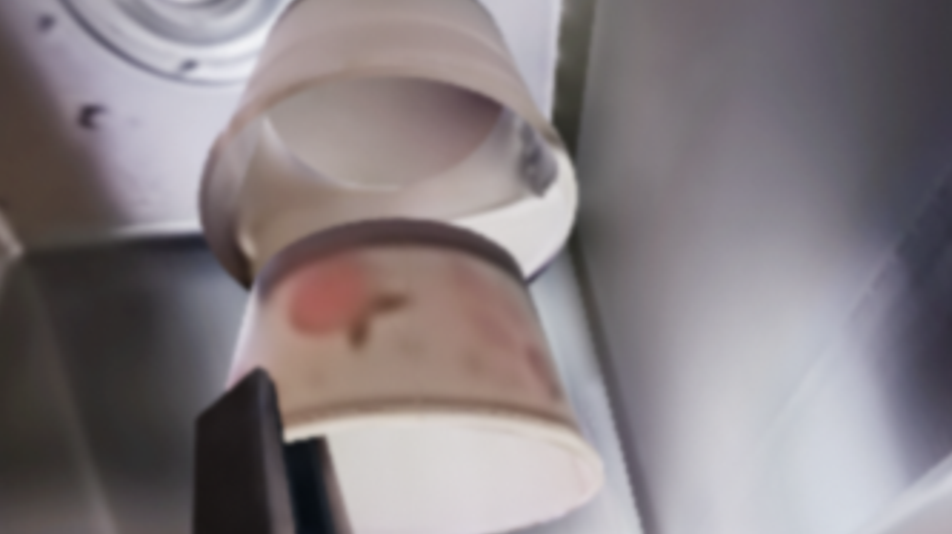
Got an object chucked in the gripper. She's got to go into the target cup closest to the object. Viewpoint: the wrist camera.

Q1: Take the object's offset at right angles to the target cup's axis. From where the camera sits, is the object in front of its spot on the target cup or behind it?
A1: behind
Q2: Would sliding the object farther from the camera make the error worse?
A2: Yes
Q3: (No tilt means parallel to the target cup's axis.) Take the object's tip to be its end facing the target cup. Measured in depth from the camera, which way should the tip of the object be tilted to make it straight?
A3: Away from the camera
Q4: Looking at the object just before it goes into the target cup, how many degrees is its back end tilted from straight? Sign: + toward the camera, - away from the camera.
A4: -5°
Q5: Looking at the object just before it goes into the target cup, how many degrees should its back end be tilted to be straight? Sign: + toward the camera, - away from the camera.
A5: +5°
